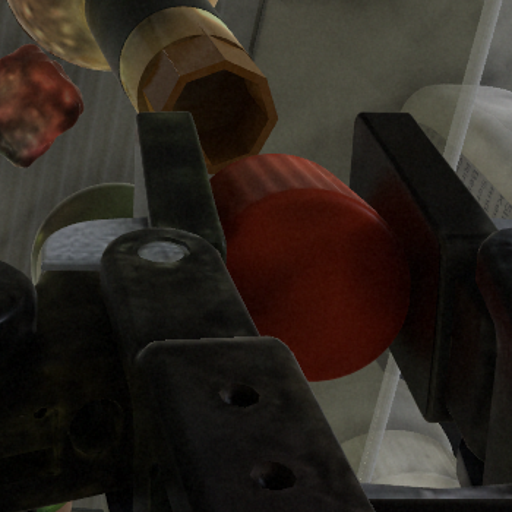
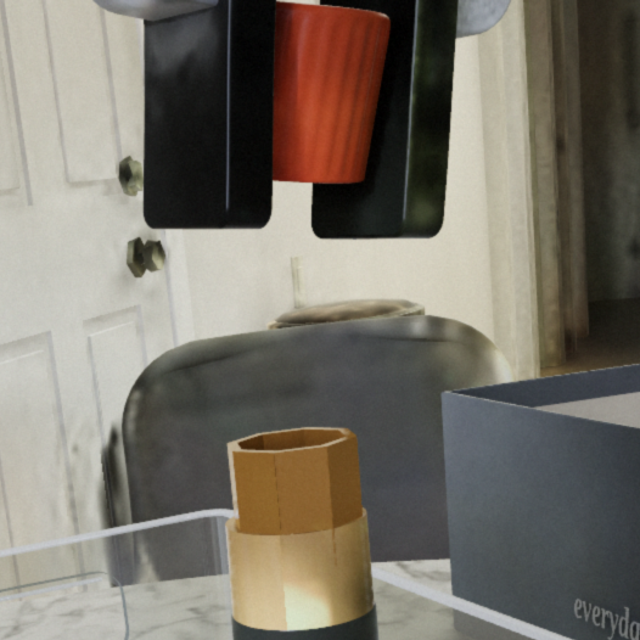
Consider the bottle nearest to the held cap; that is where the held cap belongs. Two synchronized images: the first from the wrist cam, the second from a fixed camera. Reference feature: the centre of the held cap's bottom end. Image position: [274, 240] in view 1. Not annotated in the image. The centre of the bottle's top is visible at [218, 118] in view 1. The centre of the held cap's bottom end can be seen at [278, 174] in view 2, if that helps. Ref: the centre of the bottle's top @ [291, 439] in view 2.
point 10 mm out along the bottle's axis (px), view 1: [236, 145]
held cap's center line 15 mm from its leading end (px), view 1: [300, 283]
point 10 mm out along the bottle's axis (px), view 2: [284, 369]
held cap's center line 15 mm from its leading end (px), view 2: [289, 57]
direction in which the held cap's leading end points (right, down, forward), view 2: [-0.06, 0.93, 0.37]
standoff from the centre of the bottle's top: 36.2 mm
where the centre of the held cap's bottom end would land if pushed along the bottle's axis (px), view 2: [300, 435]
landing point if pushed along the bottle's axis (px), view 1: [202, 125]

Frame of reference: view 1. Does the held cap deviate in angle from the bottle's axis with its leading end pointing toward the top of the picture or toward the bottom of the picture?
down

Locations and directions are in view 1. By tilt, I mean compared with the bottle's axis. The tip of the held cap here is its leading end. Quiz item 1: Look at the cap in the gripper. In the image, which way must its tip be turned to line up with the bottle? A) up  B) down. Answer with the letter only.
A

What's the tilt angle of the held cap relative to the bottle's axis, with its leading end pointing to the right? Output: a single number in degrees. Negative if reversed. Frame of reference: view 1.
6

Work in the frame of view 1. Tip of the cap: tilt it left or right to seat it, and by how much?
Left by 6°

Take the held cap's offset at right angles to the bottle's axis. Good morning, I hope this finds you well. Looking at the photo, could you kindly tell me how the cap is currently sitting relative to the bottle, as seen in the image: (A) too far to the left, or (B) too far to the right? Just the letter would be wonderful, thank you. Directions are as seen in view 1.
A

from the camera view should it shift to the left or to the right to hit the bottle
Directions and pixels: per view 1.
to the right

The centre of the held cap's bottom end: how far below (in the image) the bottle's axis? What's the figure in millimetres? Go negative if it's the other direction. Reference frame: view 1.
1.0

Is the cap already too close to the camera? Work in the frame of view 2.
No

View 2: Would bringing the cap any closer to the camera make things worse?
No
